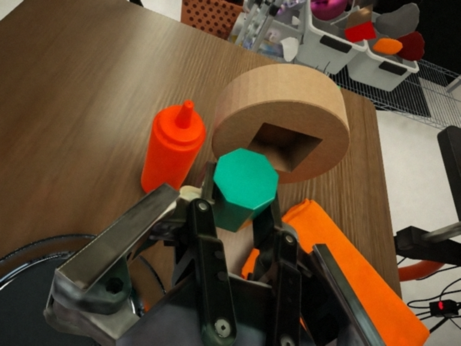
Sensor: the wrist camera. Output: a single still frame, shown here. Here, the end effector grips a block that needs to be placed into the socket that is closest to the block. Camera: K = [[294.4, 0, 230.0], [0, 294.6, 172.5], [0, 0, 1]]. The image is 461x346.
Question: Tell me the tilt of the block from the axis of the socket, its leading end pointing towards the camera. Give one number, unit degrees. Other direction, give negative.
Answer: -1
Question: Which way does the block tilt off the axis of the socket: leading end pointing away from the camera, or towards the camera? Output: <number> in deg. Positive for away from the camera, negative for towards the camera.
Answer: +1
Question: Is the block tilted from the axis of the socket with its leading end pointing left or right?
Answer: Right
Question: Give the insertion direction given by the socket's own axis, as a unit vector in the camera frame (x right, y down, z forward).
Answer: [0.07, -0.84, 0.53]
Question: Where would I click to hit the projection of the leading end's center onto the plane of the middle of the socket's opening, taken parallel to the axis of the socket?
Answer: [244, 148]
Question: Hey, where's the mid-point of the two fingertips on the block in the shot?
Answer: [237, 183]
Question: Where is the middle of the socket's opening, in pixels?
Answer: [278, 150]
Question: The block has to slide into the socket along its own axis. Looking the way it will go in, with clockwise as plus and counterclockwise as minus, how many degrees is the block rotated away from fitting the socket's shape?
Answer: -4°
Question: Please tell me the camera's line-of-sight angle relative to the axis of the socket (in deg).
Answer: 53
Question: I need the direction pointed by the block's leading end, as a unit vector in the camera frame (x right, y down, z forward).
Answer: [0.19, -0.83, 0.53]
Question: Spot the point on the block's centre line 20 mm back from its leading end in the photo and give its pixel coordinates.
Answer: [238, 193]
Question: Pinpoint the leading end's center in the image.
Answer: [243, 167]
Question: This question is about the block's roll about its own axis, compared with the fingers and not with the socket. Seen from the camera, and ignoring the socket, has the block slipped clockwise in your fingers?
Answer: No
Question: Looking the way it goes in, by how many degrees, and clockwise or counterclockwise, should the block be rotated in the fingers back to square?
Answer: It should be rotated 10° clockwise back to square.
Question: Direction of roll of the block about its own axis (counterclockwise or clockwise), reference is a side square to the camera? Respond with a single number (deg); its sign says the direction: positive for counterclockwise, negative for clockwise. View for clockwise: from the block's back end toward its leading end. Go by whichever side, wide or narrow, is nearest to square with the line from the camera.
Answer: -10
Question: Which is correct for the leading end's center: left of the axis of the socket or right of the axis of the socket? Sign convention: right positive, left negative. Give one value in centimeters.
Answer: -2.3
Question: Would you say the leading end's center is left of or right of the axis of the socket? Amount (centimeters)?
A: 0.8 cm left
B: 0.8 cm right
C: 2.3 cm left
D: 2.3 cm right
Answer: C
